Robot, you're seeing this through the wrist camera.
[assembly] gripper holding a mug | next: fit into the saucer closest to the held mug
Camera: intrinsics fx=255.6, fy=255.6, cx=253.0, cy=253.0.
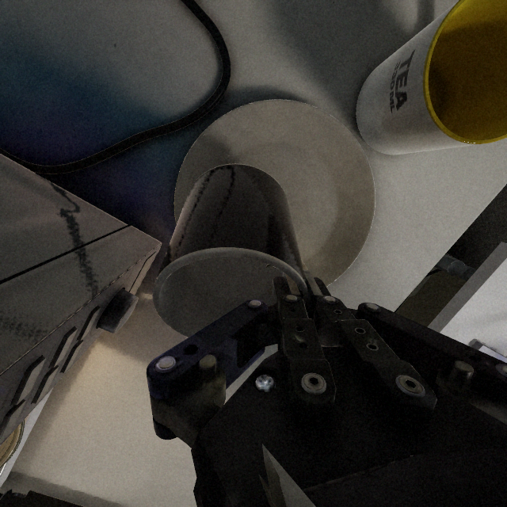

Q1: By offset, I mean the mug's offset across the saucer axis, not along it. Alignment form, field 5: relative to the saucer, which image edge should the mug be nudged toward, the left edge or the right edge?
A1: Right edge

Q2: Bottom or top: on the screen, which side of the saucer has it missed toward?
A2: top

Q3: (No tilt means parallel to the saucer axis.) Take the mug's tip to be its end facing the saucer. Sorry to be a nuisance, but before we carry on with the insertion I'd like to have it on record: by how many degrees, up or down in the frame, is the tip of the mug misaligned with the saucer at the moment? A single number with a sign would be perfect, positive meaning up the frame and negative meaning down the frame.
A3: +25°

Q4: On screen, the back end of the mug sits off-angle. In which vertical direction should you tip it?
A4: Up
